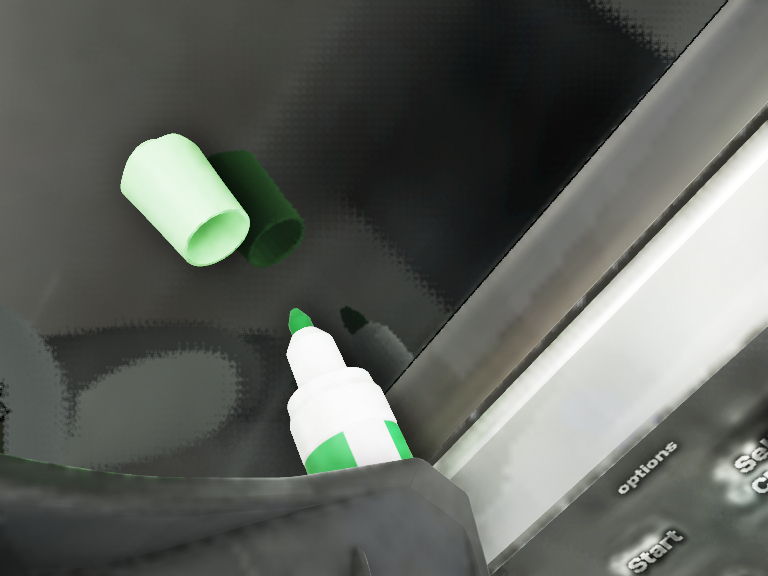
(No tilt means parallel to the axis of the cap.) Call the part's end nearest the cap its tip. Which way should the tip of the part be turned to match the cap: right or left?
Left
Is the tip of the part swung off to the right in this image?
Yes.
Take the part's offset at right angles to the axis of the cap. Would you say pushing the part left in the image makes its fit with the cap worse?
No
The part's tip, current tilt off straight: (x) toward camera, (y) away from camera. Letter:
y
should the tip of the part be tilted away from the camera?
no
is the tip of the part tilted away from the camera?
yes
